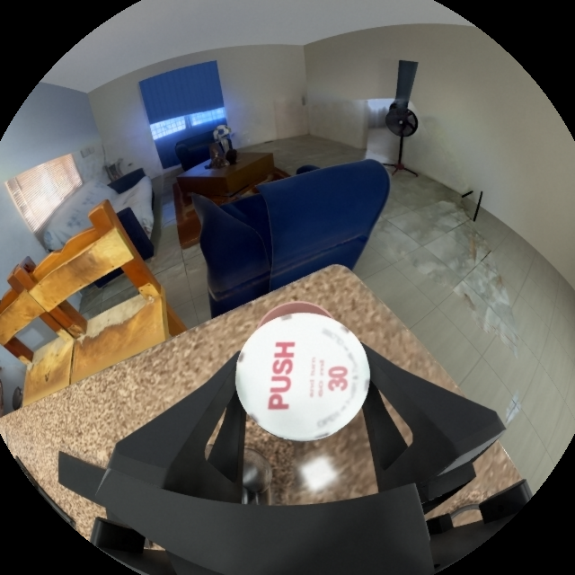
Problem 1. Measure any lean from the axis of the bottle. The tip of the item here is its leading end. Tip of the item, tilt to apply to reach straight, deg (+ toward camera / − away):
4°
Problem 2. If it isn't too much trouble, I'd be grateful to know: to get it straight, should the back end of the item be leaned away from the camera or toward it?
Away
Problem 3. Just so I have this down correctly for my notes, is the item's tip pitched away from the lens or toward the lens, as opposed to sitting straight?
Away
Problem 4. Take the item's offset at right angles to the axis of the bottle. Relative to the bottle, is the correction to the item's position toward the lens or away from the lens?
Away from the lens
